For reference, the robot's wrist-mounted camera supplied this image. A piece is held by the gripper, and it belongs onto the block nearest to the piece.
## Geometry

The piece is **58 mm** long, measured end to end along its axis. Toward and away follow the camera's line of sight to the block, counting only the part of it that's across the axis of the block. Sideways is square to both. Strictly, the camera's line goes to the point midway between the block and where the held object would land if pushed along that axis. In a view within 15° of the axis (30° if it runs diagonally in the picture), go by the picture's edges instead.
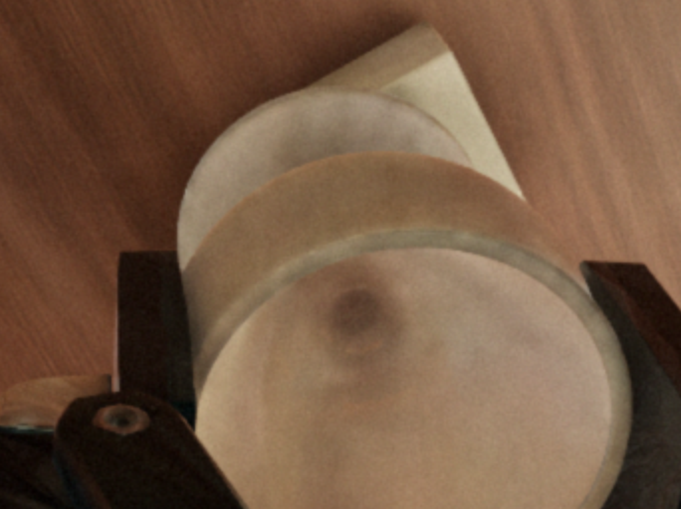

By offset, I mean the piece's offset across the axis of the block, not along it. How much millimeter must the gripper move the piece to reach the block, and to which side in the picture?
10.9 mm to the right
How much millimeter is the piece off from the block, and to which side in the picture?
10.9 mm to the left
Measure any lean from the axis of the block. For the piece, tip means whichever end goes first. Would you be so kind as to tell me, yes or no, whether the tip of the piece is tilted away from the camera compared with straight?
Yes
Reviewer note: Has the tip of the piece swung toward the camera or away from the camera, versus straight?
The tip has swung 4° away from the camera.
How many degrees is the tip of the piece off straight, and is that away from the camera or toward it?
4°, away from the camera
